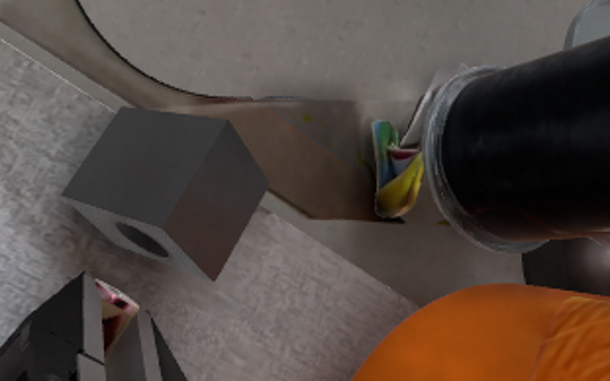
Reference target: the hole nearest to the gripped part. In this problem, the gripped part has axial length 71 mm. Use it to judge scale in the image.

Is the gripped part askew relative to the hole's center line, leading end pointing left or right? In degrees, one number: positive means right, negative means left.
0
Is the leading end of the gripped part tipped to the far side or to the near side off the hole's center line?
near side
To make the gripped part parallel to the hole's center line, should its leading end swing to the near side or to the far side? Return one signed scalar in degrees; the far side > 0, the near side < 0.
11
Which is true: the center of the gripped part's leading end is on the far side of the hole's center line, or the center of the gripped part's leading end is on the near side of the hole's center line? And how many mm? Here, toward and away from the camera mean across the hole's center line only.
Can't tell exactly from this view: somewhere between 1 mm to the far side and 14 mm to the far side. A closer look or another angle would help.
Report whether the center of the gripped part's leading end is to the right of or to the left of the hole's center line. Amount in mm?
2 mm right
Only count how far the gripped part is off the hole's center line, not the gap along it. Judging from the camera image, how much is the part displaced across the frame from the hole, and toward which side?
2 mm toward the right
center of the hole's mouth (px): (141, 240)
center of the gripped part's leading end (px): (116, 291)
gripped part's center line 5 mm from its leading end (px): (107, 305)
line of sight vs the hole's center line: 78°
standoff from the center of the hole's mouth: 17 mm
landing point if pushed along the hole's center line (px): (144, 244)
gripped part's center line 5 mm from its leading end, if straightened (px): (107, 305)
